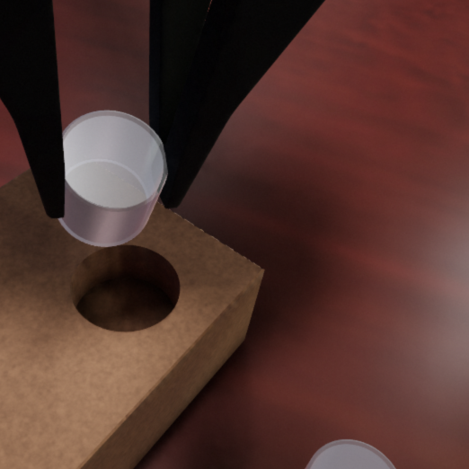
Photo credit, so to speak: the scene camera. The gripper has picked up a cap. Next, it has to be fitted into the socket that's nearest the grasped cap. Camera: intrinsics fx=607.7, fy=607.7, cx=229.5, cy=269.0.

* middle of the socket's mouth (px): [125, 286]
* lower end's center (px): [103, 201]
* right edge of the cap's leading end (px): [150, 203]
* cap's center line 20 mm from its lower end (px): [111, 167]
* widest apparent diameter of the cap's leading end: 99 px
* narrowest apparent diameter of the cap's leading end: 88 px
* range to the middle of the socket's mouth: 16.2 cm
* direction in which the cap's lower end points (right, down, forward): [-0.29, 0.29, 0.91]
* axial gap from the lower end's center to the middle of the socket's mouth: 14.1 mm
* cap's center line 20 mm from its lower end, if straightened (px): [100, 141]
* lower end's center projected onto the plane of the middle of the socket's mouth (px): [104, 237]
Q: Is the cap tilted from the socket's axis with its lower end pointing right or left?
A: left
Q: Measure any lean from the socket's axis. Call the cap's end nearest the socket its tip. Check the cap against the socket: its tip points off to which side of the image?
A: Left
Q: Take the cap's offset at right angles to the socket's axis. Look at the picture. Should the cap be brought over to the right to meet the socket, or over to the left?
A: right
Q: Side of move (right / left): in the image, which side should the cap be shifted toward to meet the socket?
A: Right
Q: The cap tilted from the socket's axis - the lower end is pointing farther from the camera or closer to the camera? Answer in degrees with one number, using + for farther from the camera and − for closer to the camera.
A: 22
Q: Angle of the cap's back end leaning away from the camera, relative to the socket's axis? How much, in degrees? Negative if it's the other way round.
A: -22
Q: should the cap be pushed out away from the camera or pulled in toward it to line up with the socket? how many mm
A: pulled in toward the camera, 17.2 mm
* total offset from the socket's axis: 18.0 mm
